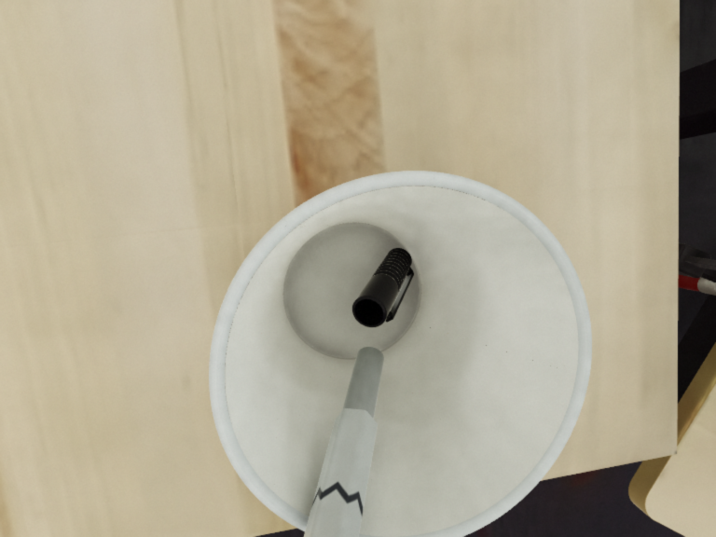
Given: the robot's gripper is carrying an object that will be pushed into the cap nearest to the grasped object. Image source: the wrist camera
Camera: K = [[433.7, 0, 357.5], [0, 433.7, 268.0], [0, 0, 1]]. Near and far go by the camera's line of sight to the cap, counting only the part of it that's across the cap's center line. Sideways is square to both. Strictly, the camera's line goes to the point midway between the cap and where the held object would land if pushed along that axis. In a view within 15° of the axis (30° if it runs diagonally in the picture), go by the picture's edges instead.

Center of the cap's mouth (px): (368, 312)
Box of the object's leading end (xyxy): [356, 346, 384, 368]
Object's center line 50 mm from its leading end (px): (338, 504)
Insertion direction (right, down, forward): [0.31, -0.41, 0.86]
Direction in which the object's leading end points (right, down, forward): [0.17, -0.48, 0.86]
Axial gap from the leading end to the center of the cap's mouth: 12.5 mm
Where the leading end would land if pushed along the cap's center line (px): (380, 336)

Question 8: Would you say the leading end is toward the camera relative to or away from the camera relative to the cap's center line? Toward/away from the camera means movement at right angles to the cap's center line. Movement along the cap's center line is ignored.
Away

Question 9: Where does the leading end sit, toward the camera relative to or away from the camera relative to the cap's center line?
Away

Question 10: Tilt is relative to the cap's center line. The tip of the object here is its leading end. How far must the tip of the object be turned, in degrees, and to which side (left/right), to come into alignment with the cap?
9 degrees, right

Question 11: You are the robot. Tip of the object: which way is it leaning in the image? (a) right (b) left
b
